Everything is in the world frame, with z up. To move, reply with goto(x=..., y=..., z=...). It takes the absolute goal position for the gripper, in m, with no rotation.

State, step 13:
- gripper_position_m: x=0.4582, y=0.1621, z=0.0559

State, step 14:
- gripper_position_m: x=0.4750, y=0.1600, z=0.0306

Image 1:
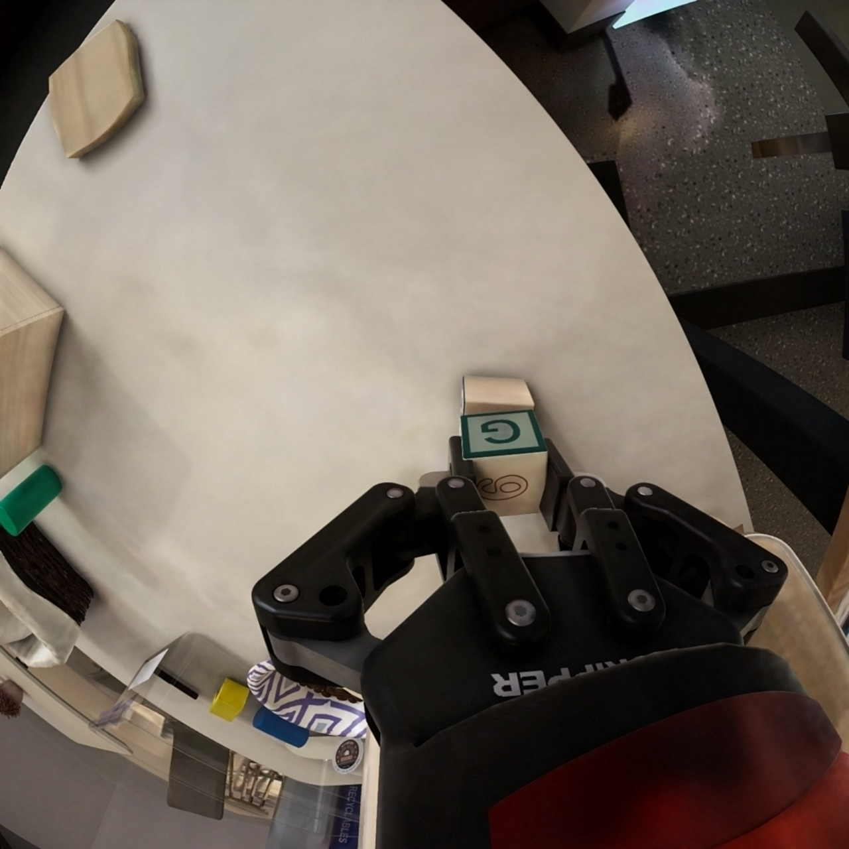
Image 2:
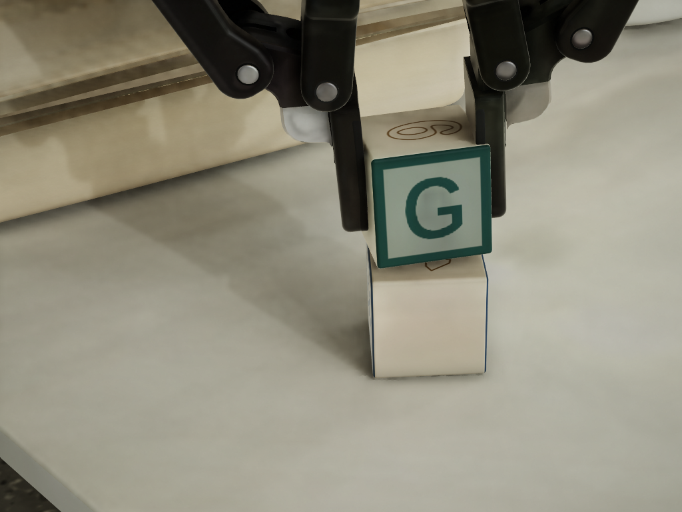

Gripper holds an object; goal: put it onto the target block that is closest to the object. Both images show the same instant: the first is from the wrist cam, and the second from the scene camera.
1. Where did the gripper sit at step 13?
x=0.4582, y=0.1621, z=0.0559

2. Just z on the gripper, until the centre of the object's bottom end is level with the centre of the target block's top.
goto(x=0.4750, y=0.1600, z=0.0277)
